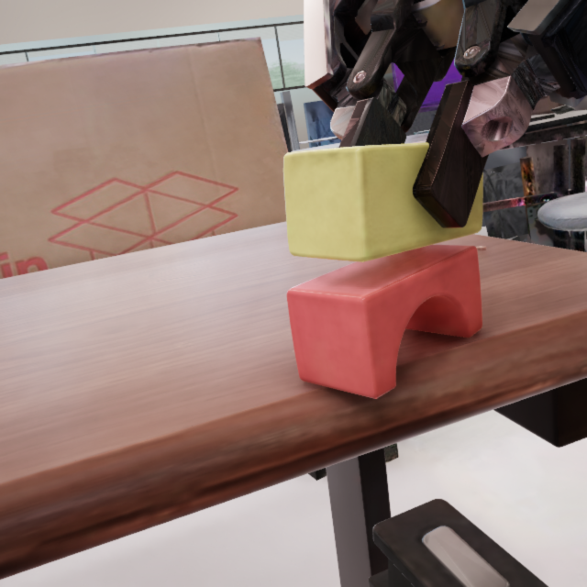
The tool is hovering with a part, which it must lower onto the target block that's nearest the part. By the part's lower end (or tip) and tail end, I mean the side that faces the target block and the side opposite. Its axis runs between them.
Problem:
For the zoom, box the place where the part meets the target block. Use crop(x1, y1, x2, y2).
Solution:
crop(210, 0, 550, 340)
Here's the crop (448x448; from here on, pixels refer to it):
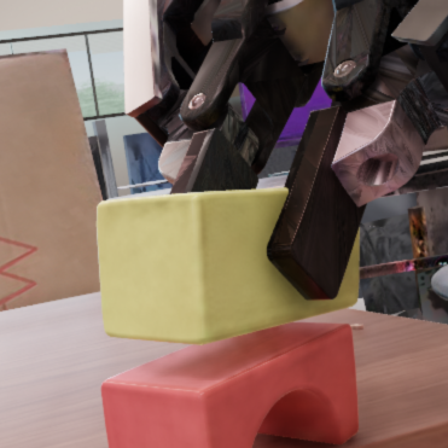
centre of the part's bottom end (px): (237, 320)
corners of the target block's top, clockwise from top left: (96, 381), (252, 318), (354, 321), (204, 392)
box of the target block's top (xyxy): [96, 318, 354, 392]
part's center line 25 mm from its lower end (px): (233, 210)
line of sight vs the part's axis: 82 degrees
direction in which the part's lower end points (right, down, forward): [0.07, 0.97, 0.21]
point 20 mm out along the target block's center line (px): (222, 263)
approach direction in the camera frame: [0.15, 0.96, 0.26]
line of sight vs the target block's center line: 77 degrees
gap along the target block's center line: 6 mm
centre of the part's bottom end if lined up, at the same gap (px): (229, 324)
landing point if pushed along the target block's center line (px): (240, 346)
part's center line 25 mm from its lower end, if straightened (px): (225, 211)

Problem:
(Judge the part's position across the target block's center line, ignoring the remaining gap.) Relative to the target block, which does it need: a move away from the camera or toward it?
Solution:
toward

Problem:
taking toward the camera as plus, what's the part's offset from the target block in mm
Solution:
-2 mm

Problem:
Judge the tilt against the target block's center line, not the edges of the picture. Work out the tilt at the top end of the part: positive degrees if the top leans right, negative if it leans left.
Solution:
+4°

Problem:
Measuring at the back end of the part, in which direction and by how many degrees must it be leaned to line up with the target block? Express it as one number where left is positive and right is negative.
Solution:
+4°

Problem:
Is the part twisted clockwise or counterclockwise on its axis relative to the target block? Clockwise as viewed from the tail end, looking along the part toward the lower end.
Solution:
clockwise

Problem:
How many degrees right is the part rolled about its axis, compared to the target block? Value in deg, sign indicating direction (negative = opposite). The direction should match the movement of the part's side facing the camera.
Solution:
-2

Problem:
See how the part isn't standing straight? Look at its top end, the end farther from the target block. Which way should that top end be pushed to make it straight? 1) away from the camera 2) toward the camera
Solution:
2
